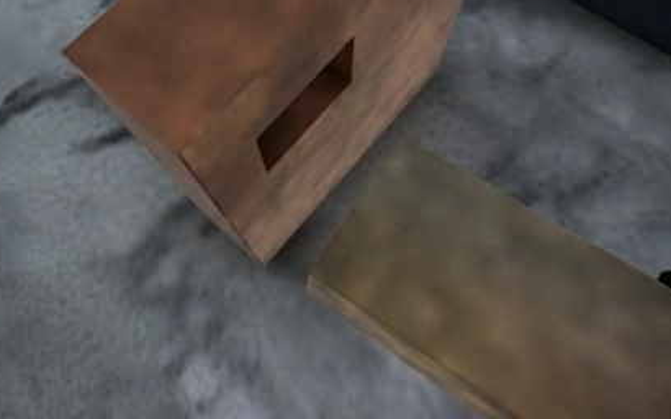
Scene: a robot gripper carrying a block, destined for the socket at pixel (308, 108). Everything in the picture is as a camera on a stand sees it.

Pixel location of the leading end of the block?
[351, 215]
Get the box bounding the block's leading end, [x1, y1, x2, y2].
[304, 133, 402, 291]
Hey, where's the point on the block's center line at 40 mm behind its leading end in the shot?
[612, 382]
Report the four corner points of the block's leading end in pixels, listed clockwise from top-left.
[402, 133], [384, 172], [304, 291], [308, 272]
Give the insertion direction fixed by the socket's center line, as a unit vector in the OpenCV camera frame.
[-0.73, -0.59, 0.34]
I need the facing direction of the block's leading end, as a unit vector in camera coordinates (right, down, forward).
[-0.81, -0.52, 0.28]
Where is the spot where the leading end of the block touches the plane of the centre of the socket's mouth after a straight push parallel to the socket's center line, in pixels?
[245, 131]
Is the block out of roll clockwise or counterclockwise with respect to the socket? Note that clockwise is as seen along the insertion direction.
Clockwise
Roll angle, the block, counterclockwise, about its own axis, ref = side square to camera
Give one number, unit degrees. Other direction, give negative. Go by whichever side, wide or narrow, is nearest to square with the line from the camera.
-19.3
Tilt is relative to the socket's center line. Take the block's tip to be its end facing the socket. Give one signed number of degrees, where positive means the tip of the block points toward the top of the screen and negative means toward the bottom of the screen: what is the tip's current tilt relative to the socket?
-5.6
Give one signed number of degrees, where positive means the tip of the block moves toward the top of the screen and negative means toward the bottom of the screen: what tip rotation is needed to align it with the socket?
5.6
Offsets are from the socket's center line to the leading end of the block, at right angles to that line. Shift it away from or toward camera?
Away
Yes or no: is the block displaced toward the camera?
Yes
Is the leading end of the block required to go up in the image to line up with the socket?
Yes
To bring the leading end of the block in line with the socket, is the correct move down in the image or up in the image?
Up
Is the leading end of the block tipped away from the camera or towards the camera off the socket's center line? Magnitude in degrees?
Towards, 4.0°
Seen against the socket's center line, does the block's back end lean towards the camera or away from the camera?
Away
